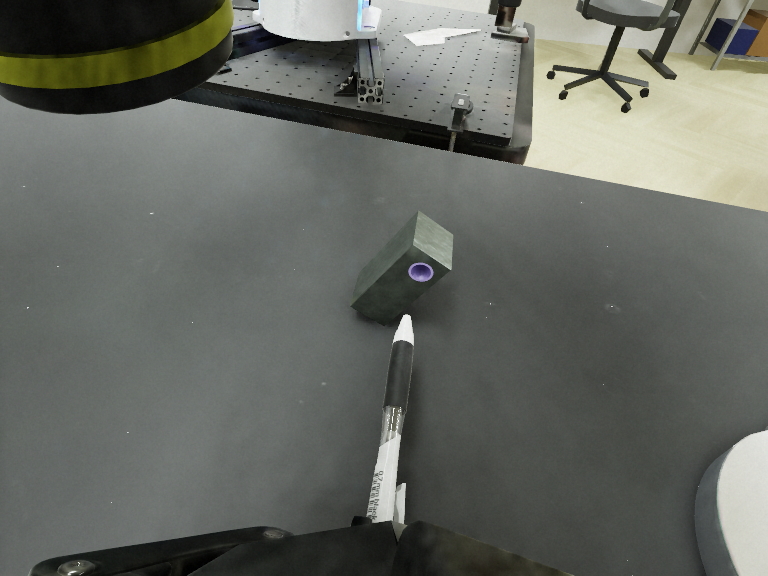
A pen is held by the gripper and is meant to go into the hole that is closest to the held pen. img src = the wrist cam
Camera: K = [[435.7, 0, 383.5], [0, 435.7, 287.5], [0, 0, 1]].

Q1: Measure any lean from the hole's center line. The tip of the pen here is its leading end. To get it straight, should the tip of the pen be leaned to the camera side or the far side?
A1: Lean it 5° to the far side.
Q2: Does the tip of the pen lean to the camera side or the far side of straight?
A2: It leans to the camera side, by 5°.
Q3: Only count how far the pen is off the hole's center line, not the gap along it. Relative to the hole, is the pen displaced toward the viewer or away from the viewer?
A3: Away from the viewer
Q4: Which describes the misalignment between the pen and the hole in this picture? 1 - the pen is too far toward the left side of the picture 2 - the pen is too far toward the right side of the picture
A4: 1
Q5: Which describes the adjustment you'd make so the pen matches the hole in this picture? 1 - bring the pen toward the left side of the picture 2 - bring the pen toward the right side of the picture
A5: 2
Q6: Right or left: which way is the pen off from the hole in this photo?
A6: It's off to the left.
